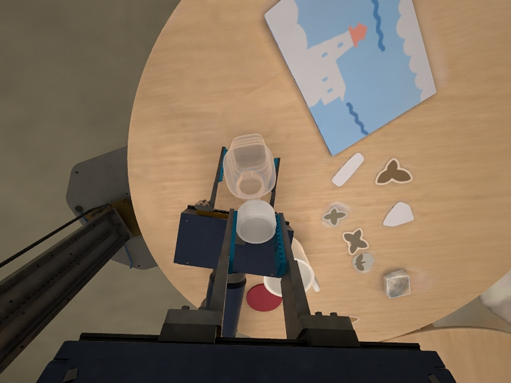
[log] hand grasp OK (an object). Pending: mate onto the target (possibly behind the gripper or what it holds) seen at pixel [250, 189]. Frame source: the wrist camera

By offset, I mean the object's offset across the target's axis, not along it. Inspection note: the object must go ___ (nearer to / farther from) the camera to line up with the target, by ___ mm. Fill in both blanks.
Nearer to, 14.8 mm
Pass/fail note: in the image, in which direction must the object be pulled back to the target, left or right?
Left
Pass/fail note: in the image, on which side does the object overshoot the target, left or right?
Right
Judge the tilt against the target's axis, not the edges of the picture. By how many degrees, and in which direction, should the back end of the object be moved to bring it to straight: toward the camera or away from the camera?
11.4°, toward the camera
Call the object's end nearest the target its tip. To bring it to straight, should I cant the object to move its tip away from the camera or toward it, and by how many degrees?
Tip away from the camera, 11.4°
